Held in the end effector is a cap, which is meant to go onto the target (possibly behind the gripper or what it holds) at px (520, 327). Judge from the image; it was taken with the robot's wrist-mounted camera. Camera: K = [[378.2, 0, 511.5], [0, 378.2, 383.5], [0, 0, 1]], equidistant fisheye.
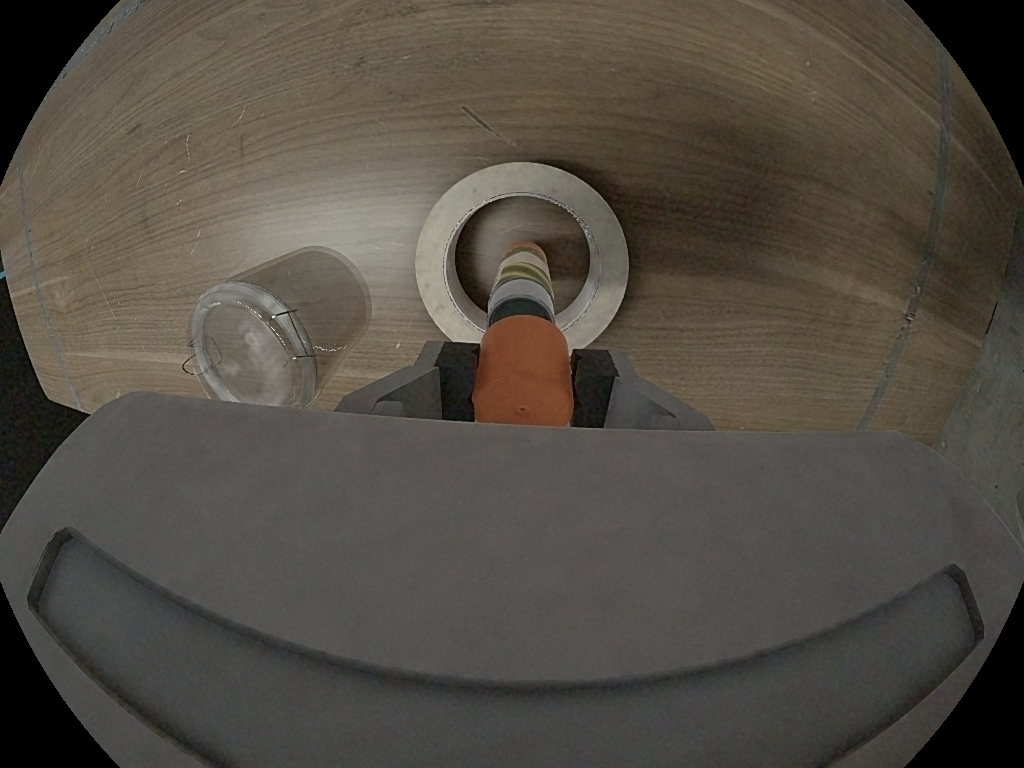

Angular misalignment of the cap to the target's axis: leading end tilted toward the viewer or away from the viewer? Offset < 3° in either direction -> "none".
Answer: toward
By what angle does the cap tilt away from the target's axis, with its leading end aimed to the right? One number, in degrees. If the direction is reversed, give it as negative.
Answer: -1
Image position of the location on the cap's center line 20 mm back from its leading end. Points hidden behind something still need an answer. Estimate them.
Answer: (522, 399)
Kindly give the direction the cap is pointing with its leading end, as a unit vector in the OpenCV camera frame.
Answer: [0.04, -0.69, 0.72]
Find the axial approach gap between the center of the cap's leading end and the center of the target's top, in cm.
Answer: 1.9 cm
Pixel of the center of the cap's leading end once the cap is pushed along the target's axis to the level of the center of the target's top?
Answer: (524, 327)
